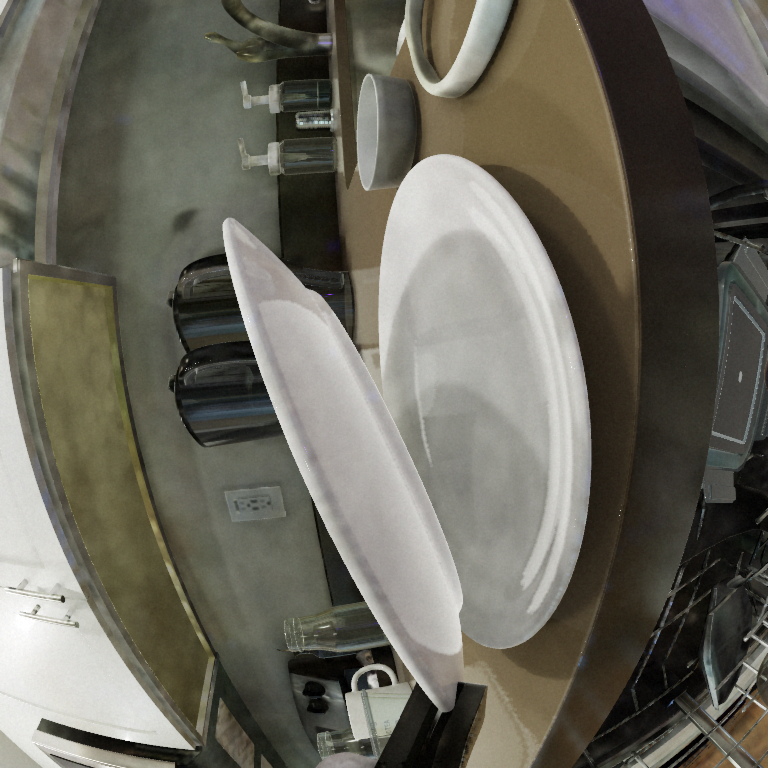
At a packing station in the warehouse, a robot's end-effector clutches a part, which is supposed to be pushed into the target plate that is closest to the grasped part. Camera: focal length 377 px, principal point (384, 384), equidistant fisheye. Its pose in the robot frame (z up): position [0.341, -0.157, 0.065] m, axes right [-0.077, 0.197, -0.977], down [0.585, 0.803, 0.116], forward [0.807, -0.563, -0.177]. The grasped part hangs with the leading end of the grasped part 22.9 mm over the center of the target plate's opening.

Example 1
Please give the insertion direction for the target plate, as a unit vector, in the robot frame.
[0.00, 0.00, -1.00]
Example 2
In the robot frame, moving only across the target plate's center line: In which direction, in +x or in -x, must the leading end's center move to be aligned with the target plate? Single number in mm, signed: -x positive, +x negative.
+3.2
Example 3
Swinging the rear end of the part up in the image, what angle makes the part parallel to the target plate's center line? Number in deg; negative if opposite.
+17
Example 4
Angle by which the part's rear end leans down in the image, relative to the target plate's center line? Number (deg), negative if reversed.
+17
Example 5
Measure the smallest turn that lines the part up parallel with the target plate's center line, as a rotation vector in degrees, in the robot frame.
[14, -9, 0]
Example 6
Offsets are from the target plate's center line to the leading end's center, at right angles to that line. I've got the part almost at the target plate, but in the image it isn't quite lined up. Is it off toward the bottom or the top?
bottom
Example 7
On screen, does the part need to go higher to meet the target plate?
Yes
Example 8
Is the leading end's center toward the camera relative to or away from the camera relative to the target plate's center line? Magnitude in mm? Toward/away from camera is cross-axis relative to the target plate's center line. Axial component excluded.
Toward, 4.5 mm
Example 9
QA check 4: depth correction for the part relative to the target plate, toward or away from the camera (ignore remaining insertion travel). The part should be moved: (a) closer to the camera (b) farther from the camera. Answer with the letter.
b
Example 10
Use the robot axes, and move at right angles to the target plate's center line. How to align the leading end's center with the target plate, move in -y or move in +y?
-y
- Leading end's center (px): (378, 452)
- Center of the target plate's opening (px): (425, 408)
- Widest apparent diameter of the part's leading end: 352 px
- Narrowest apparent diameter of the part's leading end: 40 px
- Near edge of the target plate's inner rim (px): (560, 361)
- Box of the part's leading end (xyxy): [311, 288, 465, 607]
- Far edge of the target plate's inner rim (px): (387, 420)
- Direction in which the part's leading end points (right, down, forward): [0.90, -0.39, 0.18]
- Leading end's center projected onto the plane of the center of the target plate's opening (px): (433, 444)
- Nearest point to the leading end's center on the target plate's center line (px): (372, 415)
